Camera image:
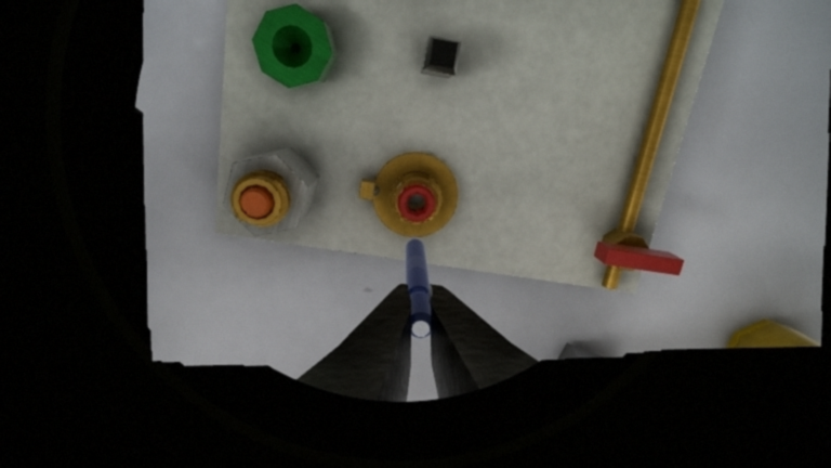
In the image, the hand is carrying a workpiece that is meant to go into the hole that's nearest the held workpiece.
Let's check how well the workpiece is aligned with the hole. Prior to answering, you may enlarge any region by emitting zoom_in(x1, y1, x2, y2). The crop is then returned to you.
zoom_in(340, 180, 450, 290)
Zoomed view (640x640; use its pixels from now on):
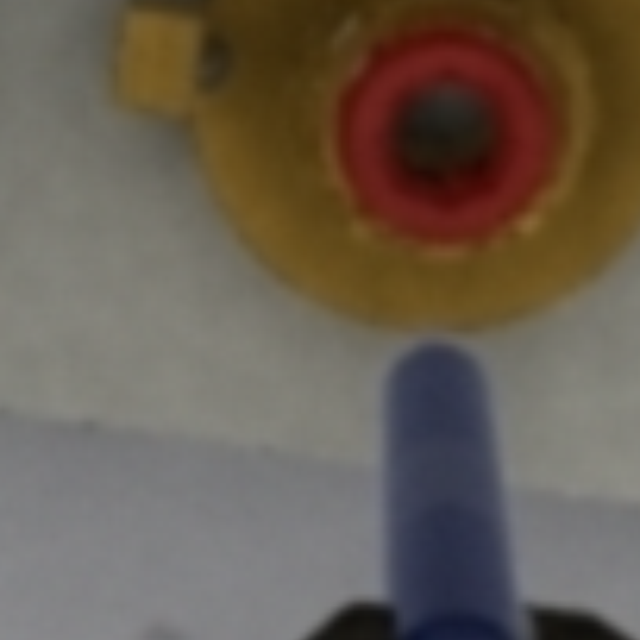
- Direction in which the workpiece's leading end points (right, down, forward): [-0.02, -0.29, 0.96]
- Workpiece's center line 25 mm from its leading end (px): x=441, y=467
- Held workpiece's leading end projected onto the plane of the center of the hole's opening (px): x=423, y=255
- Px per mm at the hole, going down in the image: 12.0
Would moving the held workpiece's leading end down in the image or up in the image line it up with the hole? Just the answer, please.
Up
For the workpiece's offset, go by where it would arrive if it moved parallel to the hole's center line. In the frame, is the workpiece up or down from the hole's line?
It's down from the line in the frame.
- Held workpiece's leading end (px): x=433, y=350
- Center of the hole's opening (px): x=446, y=140
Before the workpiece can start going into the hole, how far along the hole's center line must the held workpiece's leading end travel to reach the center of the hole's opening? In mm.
Can't tell exactly from nearly end-on: probably 10 to 34 mm. A look from the side would settle it.
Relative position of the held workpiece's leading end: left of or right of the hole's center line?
Left
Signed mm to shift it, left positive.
-1.9 mm
